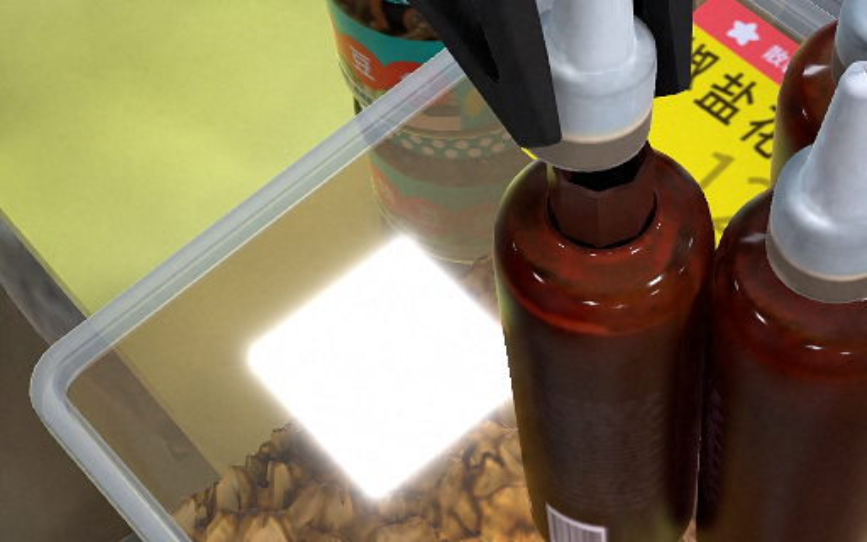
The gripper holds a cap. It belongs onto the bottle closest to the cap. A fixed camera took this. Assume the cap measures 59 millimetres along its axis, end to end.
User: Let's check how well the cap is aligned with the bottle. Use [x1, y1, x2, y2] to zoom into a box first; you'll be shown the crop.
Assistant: [380, 0, 730, 350]
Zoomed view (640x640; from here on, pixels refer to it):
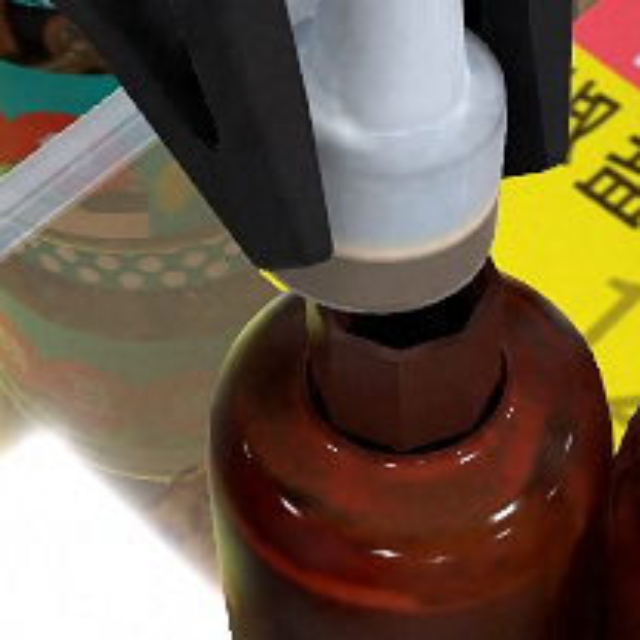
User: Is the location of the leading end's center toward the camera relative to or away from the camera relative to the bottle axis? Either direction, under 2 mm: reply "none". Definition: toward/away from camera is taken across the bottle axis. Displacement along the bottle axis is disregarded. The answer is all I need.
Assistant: none
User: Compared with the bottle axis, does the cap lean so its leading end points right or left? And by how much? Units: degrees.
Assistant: left, 5.4 degrees
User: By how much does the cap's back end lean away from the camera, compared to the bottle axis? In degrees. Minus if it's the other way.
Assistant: 7.3
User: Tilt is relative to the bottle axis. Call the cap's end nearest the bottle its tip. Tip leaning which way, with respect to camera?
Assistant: Toward the camera.
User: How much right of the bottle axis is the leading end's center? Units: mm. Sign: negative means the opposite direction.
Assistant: -4
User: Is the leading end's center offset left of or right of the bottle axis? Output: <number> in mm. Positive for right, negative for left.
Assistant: -4
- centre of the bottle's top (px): (402, 280)
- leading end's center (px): (368, 224)
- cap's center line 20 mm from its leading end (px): (380, 91)
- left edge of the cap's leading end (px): (242, 221)
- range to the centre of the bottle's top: 34.2 cm
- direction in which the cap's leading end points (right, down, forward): [0.01, 0.63, 0.77]
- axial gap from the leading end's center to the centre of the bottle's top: 11 mm
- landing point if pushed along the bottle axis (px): (371, 282)
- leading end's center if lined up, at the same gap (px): (401, 221)
